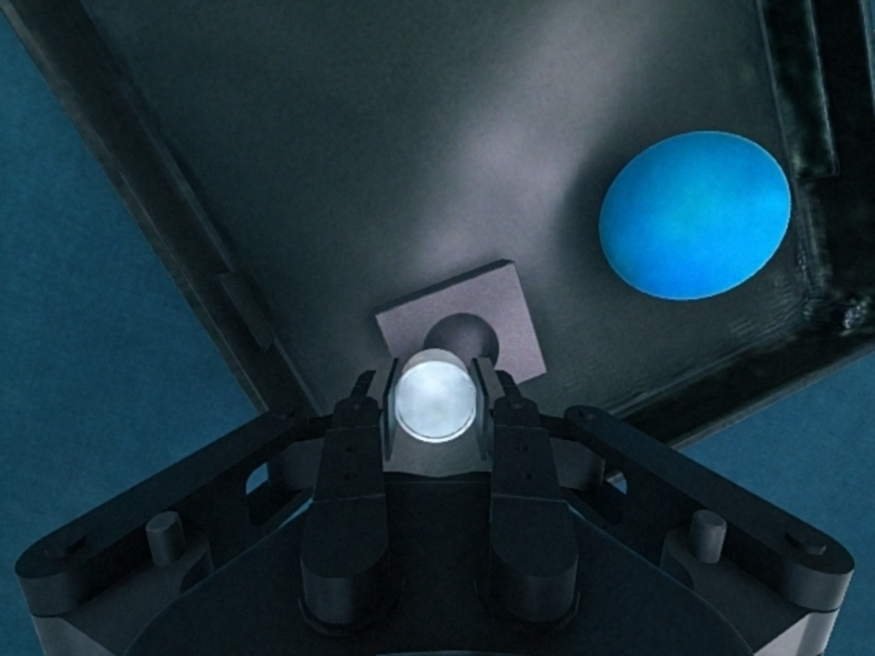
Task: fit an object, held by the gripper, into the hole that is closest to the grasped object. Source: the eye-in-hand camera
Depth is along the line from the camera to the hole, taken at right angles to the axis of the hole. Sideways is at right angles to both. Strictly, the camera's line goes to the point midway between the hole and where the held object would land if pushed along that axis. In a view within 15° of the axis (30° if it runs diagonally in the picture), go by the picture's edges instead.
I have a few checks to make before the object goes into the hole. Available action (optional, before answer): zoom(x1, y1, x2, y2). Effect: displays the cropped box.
zoom(330, 290, 540, 500)
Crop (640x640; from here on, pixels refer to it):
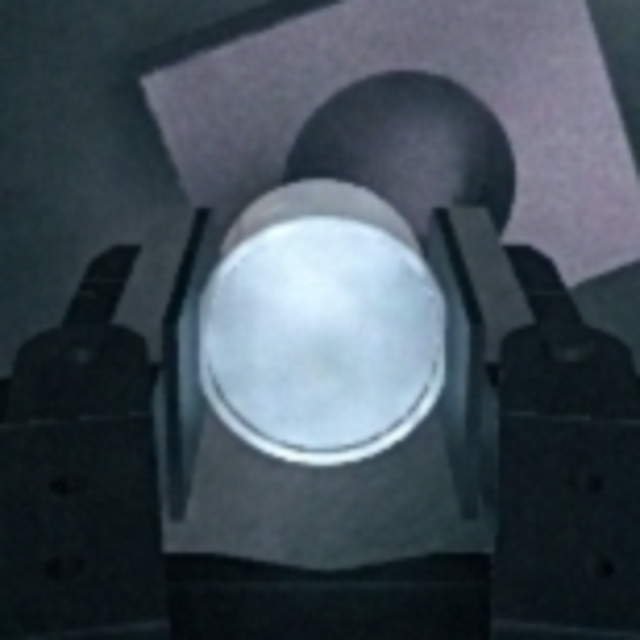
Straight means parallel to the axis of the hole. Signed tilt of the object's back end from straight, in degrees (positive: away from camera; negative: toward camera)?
-7°
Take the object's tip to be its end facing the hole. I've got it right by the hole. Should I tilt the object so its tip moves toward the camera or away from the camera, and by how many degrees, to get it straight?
Tip toward the camera, 7°
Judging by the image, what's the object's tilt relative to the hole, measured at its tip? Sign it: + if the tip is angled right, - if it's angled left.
6°
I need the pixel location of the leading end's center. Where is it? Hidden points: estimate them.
(320, 279)
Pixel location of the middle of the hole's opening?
(400, 188)
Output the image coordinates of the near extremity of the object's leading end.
(268, 191)
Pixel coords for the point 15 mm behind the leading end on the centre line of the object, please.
(321, 317)
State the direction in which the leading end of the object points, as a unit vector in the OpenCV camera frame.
[-0.02, -0.18, 0.98]
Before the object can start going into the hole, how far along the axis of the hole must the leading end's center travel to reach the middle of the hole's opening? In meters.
0.0132 m
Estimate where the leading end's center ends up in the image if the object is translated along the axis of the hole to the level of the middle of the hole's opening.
(306, 247)
